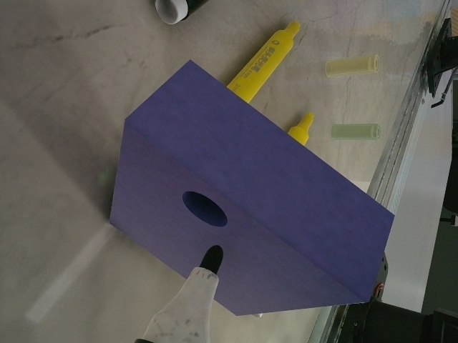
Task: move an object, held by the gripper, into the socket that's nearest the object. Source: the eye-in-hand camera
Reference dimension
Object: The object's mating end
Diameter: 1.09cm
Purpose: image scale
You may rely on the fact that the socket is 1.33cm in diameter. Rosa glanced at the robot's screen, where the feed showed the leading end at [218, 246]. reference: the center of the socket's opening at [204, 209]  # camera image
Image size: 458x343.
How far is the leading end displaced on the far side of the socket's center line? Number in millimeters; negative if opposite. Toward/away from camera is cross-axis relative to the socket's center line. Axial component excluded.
2.9
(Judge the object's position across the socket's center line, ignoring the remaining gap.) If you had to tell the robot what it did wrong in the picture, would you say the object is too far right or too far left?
I'd say it's too far right.
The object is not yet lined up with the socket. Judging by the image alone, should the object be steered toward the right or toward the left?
Toward the left
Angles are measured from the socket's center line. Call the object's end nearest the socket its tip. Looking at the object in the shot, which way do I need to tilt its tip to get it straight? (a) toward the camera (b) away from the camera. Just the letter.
a
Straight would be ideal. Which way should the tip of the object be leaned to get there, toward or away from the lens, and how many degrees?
Toward the lens, 4°
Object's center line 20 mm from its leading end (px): [183, 326]
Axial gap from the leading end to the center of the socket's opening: 4.6 mm
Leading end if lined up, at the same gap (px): [194, 224]
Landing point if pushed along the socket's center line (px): [228, 231]
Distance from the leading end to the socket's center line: 8.5 mm
